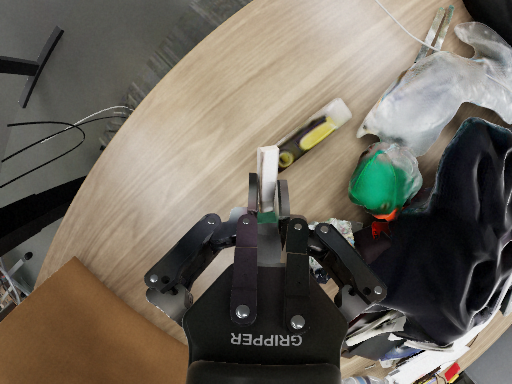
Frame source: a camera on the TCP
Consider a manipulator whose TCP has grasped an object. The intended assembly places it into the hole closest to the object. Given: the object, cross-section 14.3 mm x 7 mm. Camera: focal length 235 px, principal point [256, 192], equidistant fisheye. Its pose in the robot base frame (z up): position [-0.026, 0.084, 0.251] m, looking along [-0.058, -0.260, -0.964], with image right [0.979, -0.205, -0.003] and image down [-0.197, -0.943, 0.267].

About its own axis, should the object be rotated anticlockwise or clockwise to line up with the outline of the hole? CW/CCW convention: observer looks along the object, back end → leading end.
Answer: Clockwise

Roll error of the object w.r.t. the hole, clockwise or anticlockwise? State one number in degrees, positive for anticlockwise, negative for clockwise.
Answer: 18

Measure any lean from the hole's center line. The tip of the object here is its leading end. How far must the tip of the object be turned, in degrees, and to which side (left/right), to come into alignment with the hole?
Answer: 2 degrees, right

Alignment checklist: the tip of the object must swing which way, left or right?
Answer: right

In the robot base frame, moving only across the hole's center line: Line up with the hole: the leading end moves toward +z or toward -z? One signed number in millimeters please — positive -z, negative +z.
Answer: -0.2

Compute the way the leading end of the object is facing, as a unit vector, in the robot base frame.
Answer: [-0.20, -0.90, -0.40]

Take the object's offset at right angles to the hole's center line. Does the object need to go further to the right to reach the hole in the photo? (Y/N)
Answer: Y

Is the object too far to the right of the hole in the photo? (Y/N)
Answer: N

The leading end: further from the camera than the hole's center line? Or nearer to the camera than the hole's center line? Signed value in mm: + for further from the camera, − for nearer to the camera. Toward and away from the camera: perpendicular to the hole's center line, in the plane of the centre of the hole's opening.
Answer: 0.1

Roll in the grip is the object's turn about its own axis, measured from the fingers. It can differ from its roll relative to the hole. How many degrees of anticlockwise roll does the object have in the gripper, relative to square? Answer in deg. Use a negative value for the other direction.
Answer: 21

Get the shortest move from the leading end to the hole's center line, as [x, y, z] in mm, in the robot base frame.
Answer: [1.5, -0.3, 0.2]

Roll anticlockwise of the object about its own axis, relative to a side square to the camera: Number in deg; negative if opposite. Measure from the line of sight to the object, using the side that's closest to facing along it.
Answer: 22
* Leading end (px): [265, 210]
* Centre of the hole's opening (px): [267, 217]
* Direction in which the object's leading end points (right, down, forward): [-0.01, 0.78, 0.63]
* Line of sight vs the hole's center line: 46°
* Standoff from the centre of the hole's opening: 8.0 mm
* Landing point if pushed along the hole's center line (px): [266, 217]
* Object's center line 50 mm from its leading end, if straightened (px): [265, 157]
